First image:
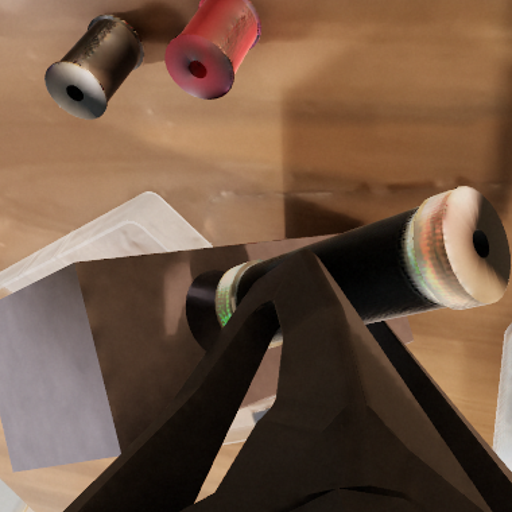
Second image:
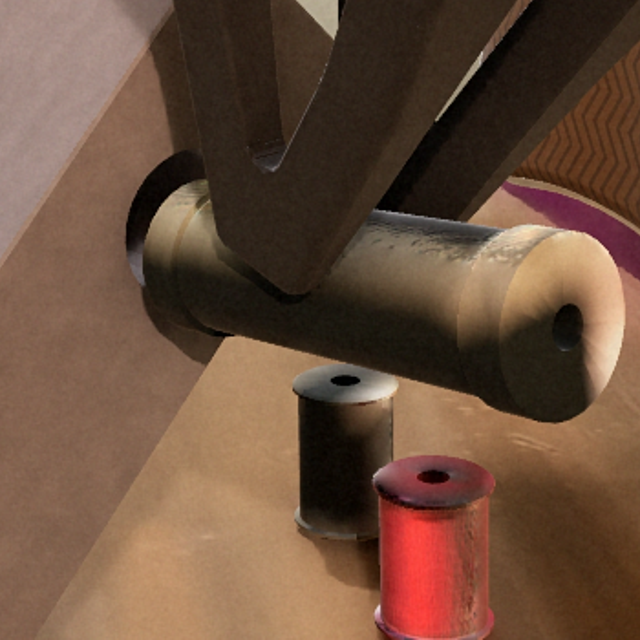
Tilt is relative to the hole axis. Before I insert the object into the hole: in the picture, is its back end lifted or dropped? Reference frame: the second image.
Lifted
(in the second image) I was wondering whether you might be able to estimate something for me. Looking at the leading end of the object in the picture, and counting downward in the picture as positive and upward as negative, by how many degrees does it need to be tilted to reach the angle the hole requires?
-5.7°
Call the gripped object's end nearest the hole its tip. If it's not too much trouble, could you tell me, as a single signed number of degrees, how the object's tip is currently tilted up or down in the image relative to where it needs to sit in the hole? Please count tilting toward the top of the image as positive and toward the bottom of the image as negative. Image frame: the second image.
-5.7°
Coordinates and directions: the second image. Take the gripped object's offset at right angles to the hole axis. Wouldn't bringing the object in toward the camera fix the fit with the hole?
No
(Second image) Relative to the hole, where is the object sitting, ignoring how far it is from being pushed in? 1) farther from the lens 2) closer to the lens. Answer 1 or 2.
2
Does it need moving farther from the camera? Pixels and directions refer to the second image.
Yes.
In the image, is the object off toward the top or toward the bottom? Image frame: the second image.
Bottom
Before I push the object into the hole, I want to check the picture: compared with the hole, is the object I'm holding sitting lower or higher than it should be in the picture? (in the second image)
lower
